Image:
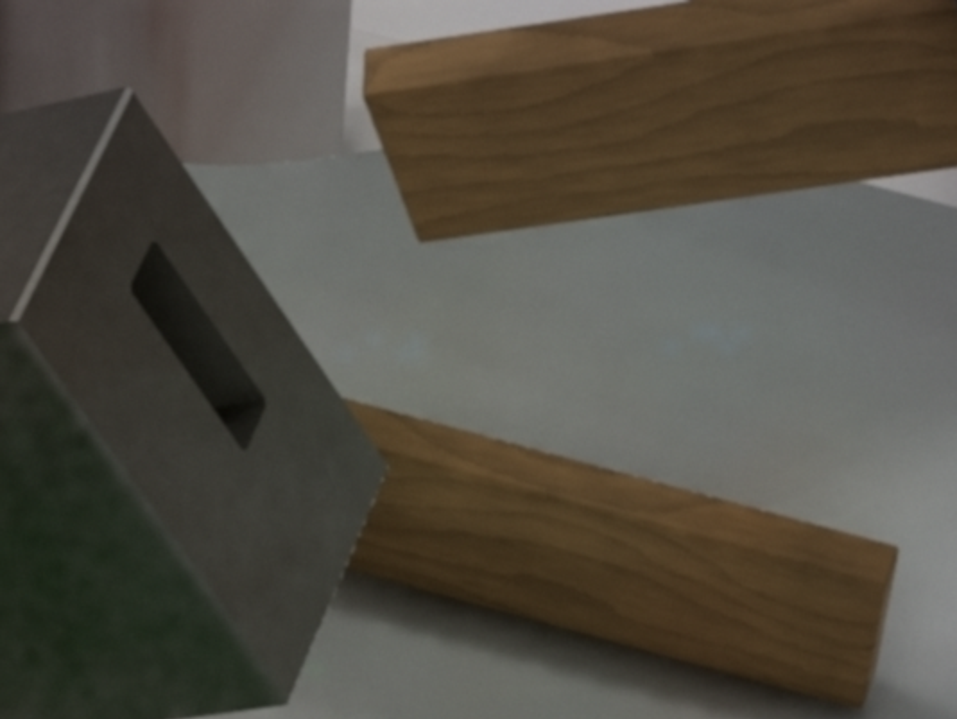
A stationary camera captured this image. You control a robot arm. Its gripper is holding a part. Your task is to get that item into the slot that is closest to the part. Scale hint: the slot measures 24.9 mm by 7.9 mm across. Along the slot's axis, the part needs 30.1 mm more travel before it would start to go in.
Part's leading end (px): (390, 147)
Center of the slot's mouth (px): (199, 346)
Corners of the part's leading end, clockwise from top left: (362, 45), (419, 195), (417, 247), (360, 97)
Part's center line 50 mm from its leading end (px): (873, 77)
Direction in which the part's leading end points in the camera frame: [-0.97, 0.13, 0.22]
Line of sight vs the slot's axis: 55.3°
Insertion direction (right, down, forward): [-0.82, 0.13, 0.55]
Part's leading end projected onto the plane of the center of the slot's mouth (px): (154, 196)
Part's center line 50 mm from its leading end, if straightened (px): (817, 59)

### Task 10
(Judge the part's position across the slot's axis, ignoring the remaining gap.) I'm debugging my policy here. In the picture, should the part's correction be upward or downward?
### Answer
Downward

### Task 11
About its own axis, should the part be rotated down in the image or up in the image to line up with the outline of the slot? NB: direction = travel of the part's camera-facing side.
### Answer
Up

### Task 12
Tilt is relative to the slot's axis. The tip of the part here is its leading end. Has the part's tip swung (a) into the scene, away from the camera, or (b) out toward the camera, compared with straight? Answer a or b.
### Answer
b

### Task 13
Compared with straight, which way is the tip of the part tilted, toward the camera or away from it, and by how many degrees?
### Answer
Toward the camera, 20.7°

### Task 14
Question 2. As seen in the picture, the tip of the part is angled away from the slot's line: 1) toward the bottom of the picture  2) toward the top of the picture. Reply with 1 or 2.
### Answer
2

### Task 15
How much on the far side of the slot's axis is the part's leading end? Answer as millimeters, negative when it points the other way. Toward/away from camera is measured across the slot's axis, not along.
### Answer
-2.7
